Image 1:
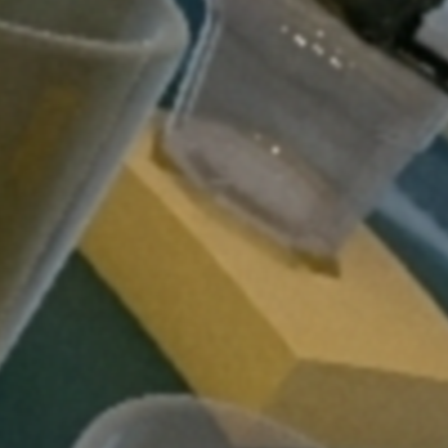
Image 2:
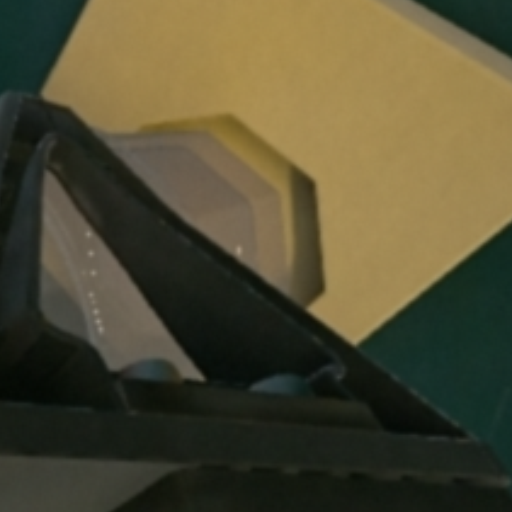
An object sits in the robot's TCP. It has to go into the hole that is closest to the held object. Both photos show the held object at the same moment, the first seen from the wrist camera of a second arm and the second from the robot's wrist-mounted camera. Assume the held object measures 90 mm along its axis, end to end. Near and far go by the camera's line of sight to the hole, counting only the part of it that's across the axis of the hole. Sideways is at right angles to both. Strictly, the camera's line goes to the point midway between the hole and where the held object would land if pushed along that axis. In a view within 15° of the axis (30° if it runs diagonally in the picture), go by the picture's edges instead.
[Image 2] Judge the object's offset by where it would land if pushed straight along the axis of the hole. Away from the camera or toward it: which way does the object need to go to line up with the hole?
toward

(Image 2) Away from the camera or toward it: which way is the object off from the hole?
away

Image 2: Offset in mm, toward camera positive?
-4 mm
